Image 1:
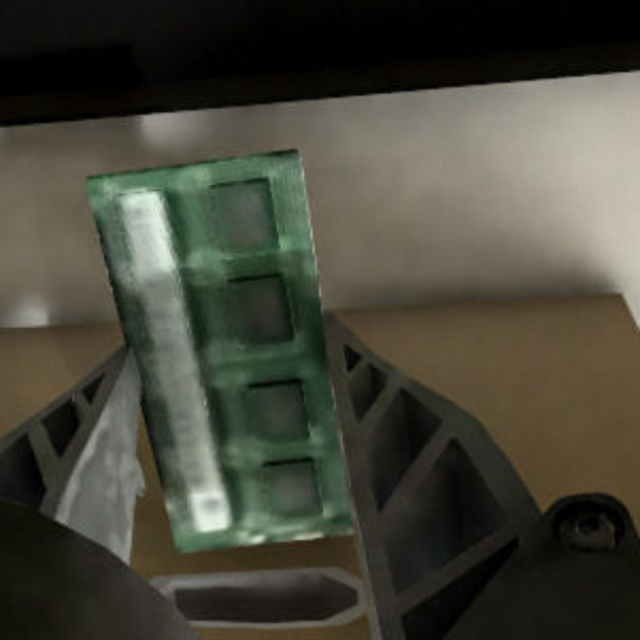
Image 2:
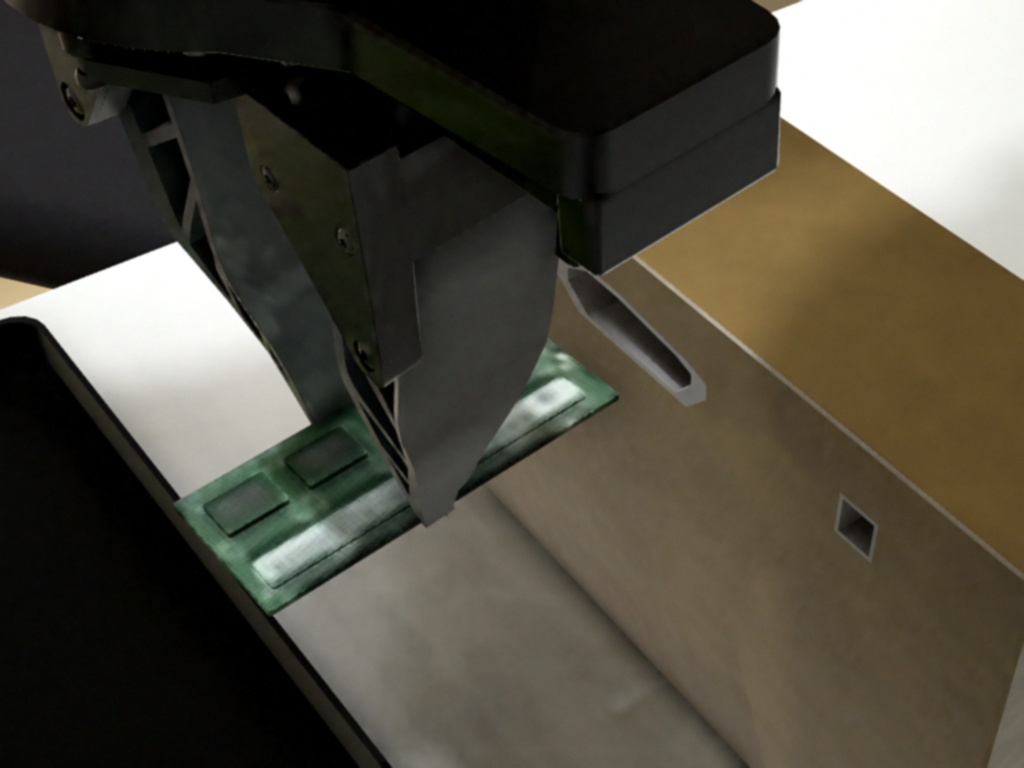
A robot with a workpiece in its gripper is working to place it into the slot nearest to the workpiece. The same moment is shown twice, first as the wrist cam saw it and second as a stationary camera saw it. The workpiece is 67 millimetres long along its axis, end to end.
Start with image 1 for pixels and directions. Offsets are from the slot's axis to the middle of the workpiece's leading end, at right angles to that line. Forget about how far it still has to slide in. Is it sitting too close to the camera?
No
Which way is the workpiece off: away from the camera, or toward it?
away
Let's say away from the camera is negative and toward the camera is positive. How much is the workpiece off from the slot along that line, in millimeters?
-2 mm
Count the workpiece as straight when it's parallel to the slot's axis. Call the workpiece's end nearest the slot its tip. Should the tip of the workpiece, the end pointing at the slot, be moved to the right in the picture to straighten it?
No
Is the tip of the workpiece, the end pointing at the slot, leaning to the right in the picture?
Yes
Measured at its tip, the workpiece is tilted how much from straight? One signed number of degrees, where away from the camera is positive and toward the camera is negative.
-4.1°
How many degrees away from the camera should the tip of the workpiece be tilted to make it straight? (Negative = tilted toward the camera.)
4.1°
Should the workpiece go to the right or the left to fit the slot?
It should go to the left.
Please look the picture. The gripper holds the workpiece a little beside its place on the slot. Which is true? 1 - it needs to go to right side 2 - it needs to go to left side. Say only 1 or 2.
2
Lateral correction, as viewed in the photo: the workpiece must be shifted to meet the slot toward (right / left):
Left
